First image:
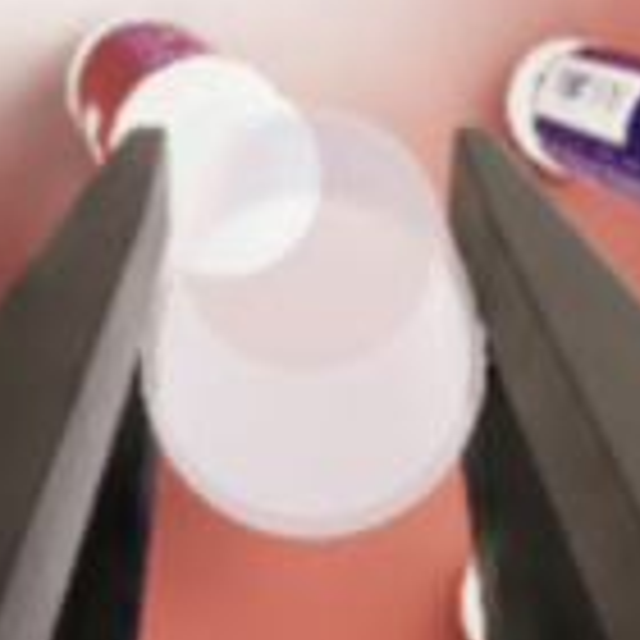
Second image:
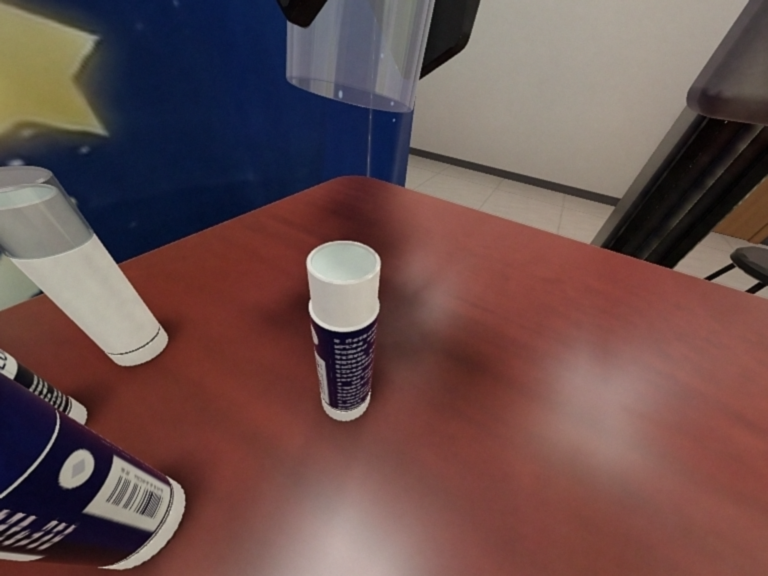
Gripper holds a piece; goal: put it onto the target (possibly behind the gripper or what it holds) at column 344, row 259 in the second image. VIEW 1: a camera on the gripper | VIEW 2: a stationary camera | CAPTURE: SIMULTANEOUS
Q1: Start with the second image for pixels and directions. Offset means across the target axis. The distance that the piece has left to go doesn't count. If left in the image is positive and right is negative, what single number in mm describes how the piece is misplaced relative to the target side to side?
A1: -2 mm

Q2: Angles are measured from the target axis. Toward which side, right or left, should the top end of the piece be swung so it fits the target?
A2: left

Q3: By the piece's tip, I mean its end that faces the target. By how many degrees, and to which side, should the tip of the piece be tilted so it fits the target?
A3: 7.3° to the right

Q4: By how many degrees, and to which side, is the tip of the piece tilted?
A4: 7.3° to the left

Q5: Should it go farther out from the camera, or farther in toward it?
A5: Farther out from the camera, 1 mm.

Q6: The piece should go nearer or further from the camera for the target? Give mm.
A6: Further, 1 mm.

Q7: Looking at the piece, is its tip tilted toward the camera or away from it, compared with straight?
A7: toward

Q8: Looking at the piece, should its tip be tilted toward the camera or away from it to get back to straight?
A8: away

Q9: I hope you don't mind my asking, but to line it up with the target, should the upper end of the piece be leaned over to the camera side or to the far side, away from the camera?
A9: Camera side
